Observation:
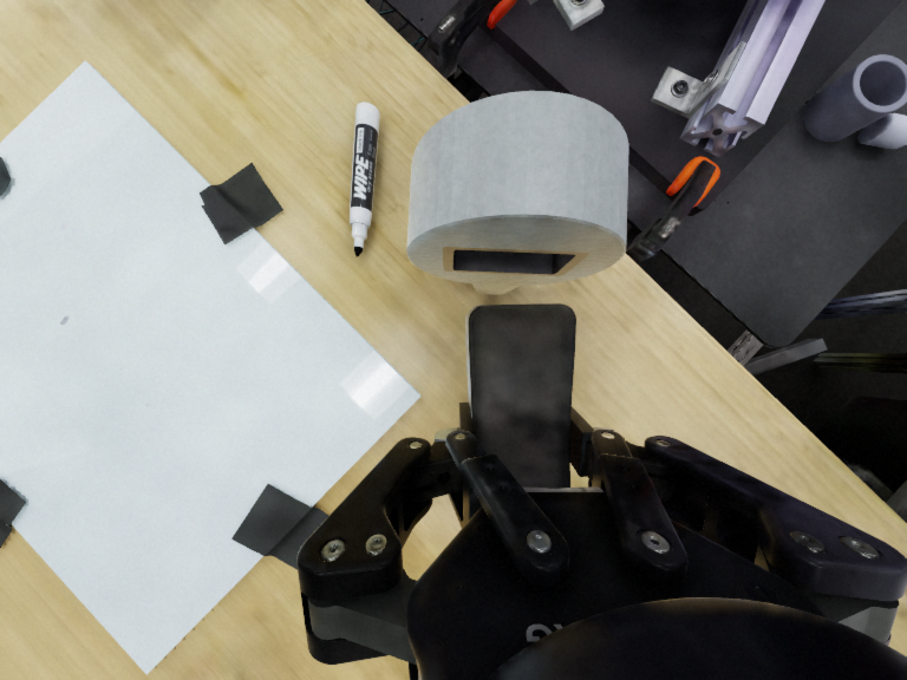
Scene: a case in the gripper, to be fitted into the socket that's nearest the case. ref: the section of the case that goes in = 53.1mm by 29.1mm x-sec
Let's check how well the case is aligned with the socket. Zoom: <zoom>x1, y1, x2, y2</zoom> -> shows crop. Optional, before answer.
<zoom>410, 170, 780, 540</zoom>
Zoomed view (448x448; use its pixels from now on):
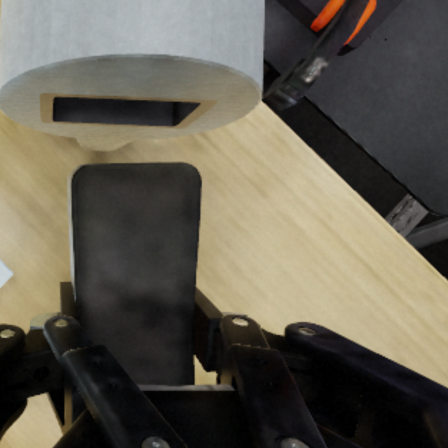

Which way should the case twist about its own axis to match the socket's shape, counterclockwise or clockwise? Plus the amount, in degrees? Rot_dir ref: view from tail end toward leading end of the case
0 degrees

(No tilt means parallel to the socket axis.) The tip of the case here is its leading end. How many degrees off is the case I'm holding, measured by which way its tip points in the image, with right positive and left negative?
-2°

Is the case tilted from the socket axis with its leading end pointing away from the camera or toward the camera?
toward

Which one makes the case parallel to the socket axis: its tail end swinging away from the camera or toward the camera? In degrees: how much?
toward, 8 degrees

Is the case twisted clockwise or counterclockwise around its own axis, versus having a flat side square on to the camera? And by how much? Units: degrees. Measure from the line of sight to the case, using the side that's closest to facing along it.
clockwise, 11 degrees

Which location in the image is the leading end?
(129, 161)

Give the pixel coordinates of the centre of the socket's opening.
(119, 113)

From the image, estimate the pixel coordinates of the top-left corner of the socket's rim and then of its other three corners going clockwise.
(51, 96), (205, 102), (174, 126), (52, 121)

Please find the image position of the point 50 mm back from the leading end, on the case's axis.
(129, 276)

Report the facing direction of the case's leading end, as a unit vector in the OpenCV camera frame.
[-0.01, -1.00, -0.09]

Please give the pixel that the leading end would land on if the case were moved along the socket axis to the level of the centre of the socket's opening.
(131, 114)

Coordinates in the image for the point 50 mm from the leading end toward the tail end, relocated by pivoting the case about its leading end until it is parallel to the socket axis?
(125, 279)
